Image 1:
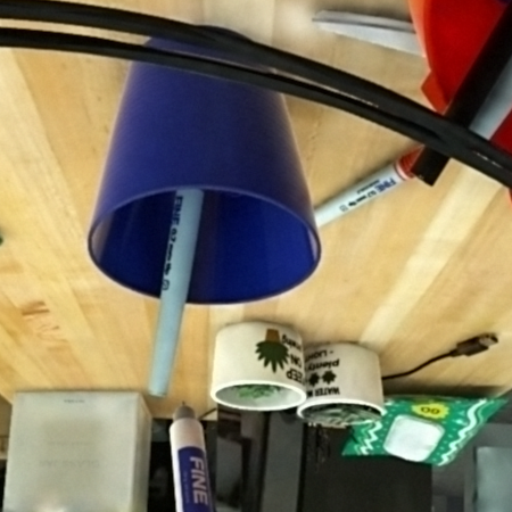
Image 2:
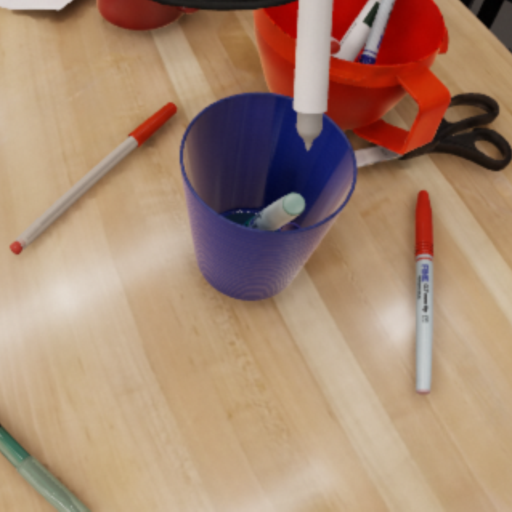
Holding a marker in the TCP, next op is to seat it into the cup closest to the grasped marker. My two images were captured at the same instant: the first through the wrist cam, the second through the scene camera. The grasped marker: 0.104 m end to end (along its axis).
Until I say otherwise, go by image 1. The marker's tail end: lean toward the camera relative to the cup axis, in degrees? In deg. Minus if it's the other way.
32
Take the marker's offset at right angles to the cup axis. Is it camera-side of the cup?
No.
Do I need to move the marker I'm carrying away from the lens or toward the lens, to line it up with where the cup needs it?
I need to move it toward the lens.
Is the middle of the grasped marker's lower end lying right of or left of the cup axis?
left
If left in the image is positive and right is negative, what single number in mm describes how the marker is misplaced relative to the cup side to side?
+6.2 mm
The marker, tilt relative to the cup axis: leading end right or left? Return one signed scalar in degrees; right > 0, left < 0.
-6
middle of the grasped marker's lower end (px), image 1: (183, 401)
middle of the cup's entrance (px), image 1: (204, 255)
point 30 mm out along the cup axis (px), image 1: (203, 332)
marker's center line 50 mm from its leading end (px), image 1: (193, 506)
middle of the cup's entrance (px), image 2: (270, 155)
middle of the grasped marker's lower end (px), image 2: (308, 150)
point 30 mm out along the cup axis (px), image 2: (280, 110)
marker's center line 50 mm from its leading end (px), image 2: (314, 7)
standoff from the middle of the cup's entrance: 44.7 mm
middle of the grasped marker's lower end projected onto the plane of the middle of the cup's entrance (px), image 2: (286, 217)
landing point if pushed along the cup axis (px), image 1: (186, 295)
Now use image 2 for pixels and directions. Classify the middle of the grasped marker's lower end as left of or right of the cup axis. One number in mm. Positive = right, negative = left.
13.9
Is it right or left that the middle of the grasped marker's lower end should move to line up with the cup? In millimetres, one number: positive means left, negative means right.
13.9
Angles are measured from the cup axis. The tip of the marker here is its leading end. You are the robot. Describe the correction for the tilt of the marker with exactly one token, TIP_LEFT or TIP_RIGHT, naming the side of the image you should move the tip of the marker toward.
TIP_LEFT
